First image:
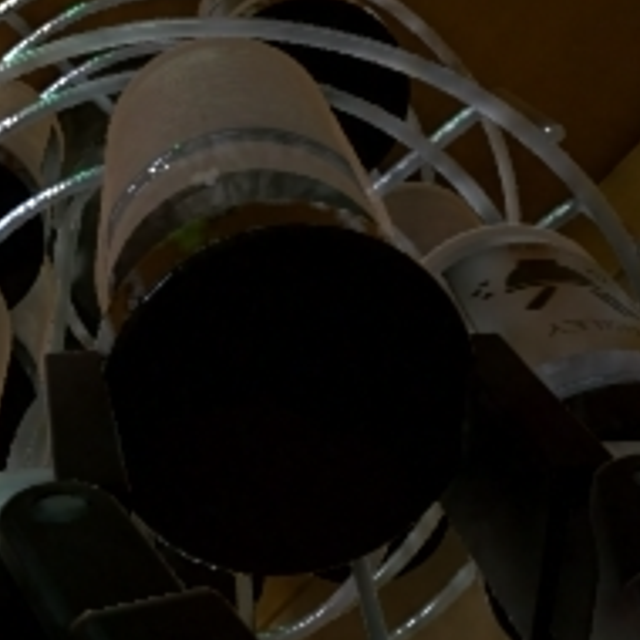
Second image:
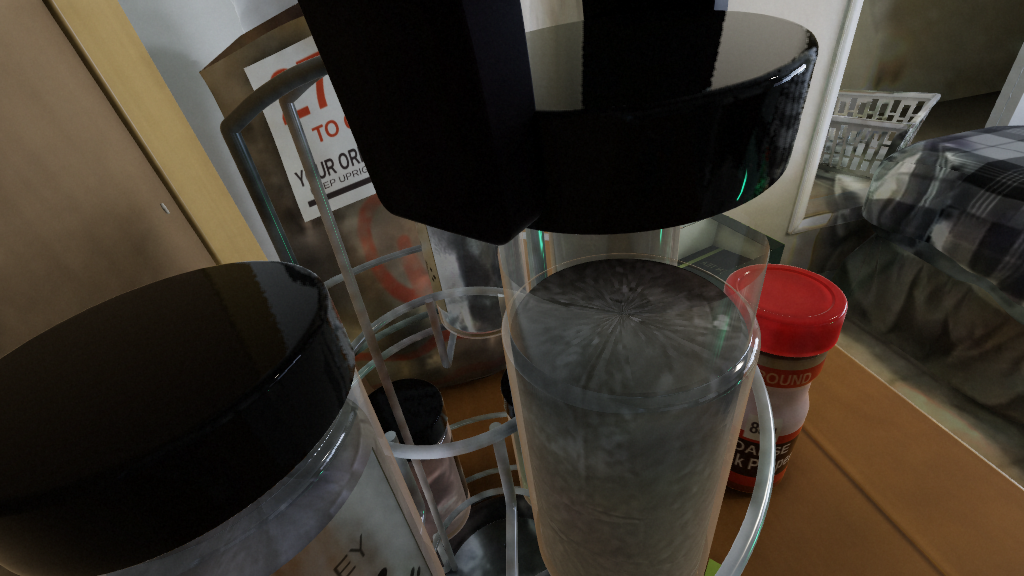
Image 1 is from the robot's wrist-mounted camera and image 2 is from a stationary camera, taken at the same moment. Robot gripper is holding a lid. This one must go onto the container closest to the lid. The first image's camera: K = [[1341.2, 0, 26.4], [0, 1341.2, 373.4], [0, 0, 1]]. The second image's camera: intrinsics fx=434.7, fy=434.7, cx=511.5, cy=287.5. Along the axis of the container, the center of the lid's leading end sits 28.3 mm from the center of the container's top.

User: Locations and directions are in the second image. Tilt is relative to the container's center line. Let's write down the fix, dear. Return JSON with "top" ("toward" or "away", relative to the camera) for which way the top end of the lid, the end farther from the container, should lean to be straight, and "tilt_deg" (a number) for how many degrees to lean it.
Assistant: {"top": "away", "tilt_deg": 7}
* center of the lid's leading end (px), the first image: (269, 373)
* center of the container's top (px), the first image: (245, 277)
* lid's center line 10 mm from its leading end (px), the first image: (285, 404)
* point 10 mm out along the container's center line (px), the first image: (250, 302)
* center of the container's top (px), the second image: (622, 310)
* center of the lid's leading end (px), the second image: (606, 147)
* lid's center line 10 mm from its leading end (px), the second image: (605, 70)
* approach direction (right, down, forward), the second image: [0.12, 0.83, 0.55]
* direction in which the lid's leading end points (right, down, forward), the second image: [0.14, 0.76, 0.63]
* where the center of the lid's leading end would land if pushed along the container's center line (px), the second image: (606, 309)
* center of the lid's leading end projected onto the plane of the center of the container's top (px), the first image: (252, 293)
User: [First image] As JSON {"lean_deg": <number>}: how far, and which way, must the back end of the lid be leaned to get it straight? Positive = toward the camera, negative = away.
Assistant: {"lean_deg": -2}
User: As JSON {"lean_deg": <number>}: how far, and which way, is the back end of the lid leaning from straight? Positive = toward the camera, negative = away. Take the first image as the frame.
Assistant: {"lean_deg": 2}
